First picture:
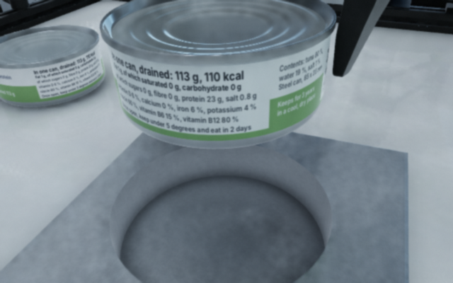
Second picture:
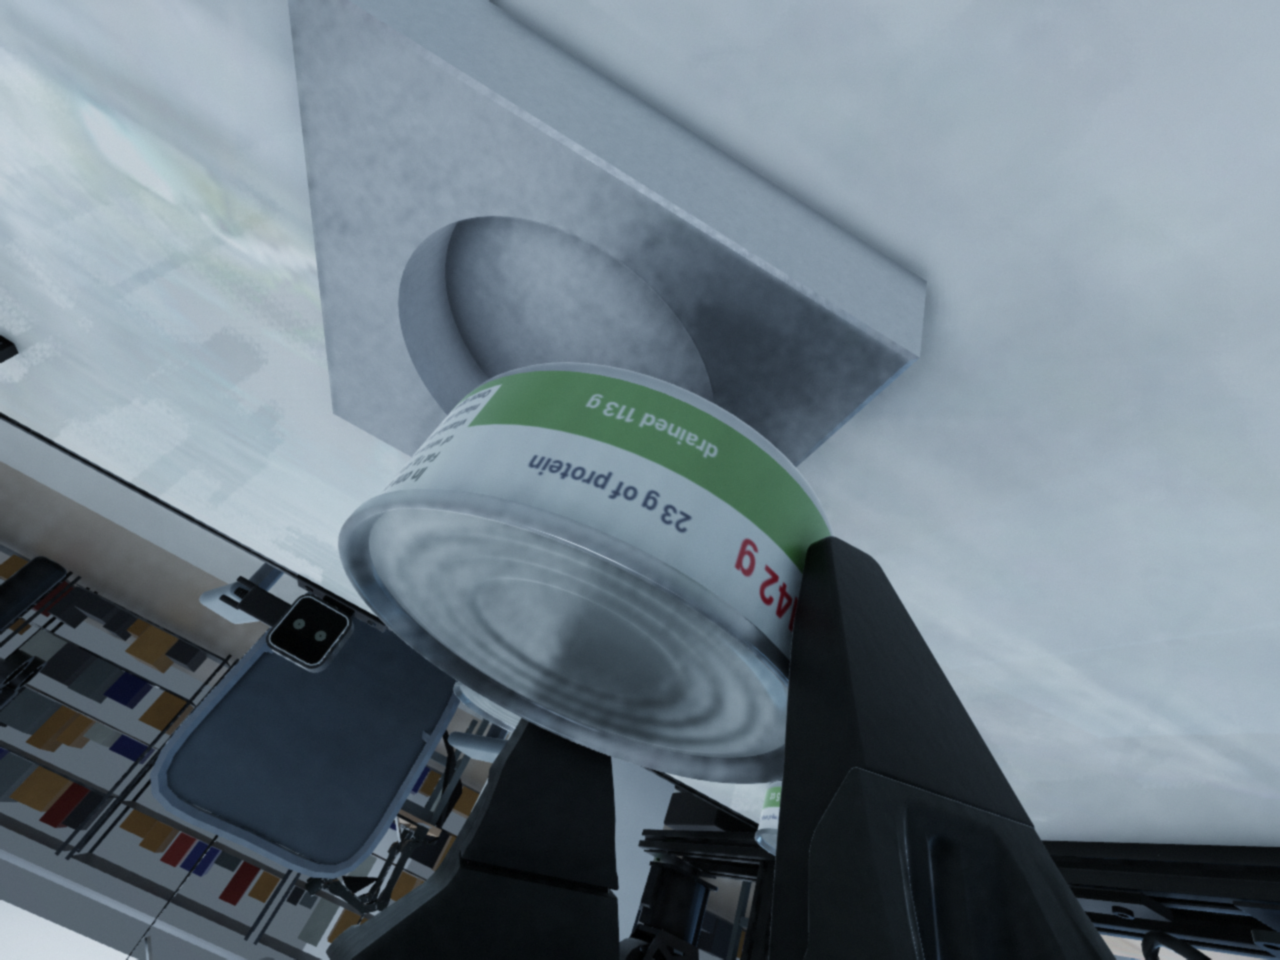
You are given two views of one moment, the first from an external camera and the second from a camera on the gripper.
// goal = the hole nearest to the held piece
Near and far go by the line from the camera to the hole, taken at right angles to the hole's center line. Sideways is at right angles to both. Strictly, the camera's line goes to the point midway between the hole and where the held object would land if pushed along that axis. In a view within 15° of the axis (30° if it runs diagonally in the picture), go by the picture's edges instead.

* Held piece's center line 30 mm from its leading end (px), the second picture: [574, 645]

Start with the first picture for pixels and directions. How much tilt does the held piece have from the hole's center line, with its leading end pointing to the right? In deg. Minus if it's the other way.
0
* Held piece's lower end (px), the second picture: [633, 519]
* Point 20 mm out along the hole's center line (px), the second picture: [511, 440]
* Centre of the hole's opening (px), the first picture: [220, 203]
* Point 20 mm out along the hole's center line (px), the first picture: [218, 163]
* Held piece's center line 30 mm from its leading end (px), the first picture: [218, 25]
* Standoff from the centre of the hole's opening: 0.030 m

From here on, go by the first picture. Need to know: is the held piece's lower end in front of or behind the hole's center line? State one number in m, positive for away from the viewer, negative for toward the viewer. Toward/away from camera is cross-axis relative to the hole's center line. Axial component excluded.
0.034

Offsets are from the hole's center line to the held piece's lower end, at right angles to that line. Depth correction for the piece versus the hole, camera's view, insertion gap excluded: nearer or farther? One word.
nearer
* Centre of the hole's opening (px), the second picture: [550, 387]

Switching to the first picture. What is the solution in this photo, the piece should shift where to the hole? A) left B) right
A
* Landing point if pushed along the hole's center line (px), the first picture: [223, 152]
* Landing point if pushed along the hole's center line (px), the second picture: [678, 426]
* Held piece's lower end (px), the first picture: [221, 96]
